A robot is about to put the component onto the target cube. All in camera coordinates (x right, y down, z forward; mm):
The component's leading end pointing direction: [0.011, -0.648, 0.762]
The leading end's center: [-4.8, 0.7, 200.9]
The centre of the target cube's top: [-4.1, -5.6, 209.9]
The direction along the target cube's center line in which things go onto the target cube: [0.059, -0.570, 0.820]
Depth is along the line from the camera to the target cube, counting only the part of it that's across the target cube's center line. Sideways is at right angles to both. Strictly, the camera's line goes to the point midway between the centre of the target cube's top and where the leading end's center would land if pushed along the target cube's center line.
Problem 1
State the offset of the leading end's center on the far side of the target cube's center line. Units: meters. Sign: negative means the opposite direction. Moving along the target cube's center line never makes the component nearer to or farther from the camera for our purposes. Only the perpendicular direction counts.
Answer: 0.0000
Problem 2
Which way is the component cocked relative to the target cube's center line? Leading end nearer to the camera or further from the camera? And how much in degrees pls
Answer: 5° nearer
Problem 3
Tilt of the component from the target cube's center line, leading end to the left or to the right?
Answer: Left
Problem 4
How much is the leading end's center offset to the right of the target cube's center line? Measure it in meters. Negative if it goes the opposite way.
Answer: -0.0001
